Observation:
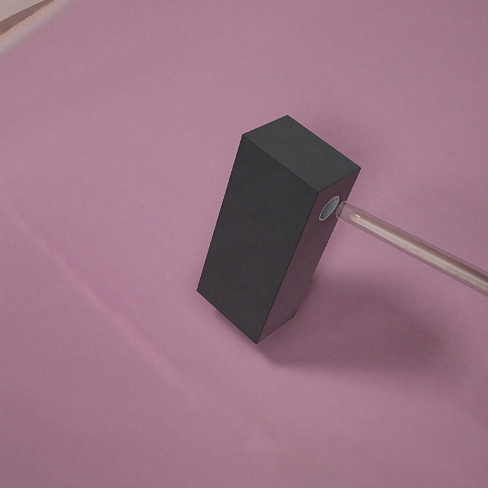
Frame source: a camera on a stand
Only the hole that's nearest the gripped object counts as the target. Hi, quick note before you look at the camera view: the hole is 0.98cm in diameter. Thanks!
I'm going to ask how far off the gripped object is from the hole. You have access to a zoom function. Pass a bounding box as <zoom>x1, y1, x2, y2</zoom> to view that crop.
<zoom>300, 150, 400, 250</zoom>
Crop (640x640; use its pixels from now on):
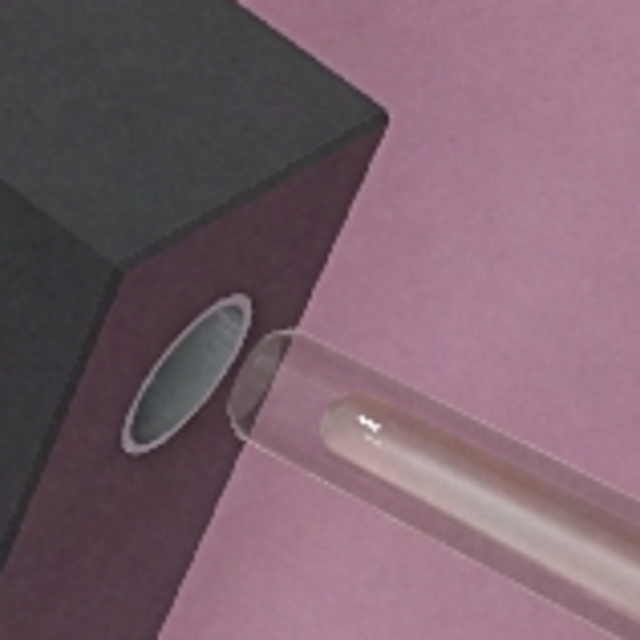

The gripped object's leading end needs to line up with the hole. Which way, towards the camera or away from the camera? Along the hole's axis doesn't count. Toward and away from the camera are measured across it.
away

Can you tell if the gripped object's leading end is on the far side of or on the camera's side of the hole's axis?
camera's side

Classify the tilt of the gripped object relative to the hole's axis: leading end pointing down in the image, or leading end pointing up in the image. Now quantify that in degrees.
down, 9°

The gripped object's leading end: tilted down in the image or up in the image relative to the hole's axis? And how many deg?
down, 9°
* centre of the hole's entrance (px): (187, 374)
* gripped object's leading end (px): (255, 376)
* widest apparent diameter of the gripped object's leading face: 123 px
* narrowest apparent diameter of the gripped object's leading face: 40 px
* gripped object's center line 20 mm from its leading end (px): (568, 537)
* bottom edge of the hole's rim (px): (135, 443)
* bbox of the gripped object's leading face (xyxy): [221, 321, 288, 431]
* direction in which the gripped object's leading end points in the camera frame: [-0.79, -0.45, 0.42]
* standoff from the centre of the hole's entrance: 5 mm
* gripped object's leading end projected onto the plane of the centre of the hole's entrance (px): (183, 321)
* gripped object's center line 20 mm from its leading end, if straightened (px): (536, 590)
